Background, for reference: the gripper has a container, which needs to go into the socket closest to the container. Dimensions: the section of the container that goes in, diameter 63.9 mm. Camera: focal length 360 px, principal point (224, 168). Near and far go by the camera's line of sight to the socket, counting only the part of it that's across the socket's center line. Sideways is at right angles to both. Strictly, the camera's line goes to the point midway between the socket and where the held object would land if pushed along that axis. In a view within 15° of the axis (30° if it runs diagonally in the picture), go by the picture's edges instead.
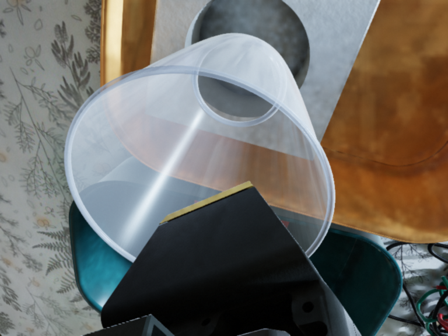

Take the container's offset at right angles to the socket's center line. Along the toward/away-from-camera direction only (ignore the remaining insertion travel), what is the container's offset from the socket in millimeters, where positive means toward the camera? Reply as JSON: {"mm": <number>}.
{"mm": -8.8}
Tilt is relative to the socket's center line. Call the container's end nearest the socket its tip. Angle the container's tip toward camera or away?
away
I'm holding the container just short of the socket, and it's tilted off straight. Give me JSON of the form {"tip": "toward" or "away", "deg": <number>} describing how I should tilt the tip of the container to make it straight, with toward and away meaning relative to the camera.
{"tip": "away", "deg": 3}
